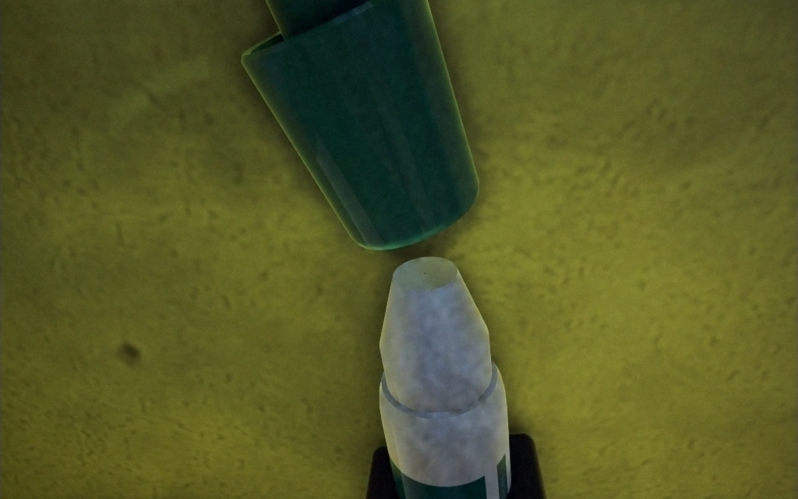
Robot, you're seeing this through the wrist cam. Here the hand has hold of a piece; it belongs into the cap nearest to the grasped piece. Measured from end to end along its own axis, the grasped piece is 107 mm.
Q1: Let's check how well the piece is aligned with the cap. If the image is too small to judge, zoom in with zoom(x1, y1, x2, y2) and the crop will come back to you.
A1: zoom(170, 69, 600, 499)
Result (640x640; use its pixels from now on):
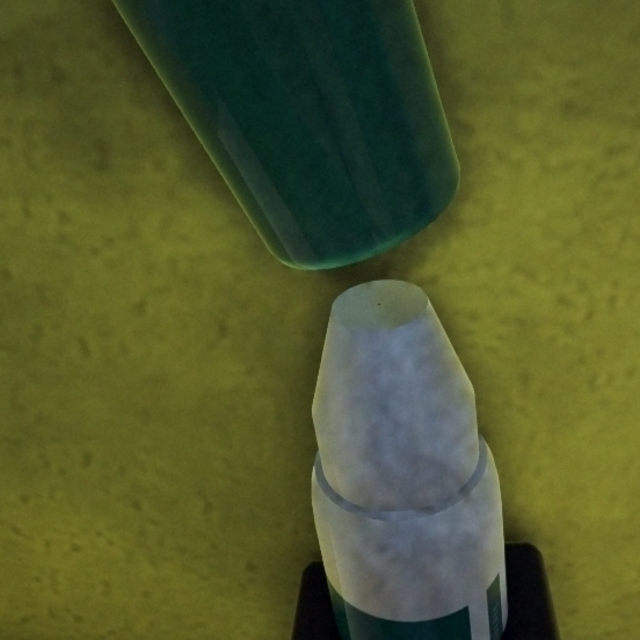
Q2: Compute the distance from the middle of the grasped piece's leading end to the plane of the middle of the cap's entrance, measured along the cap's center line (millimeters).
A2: 8.2
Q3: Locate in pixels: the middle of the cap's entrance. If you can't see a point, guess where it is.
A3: (364, 210)
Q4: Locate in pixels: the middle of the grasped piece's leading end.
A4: (379, 304)
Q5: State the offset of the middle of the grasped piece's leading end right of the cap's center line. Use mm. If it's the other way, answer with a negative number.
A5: -2.1
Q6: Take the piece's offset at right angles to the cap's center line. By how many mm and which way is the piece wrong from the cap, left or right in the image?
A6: 2.1 mm left
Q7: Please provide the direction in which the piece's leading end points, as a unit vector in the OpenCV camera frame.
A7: [-0.14, -0.87, -0.48]
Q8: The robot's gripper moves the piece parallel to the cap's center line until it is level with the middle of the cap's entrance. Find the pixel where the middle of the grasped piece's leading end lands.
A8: (340, 222)
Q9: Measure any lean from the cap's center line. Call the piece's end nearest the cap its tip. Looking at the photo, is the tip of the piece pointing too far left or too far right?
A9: It's pointing too far right.
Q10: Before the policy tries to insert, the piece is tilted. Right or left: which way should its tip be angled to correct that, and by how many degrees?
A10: Left, 15 degrees
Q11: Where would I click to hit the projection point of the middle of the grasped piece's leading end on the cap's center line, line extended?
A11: (401, 292)
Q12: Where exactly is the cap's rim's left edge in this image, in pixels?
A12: (279, 249)
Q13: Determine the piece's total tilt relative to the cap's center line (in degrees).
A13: 15
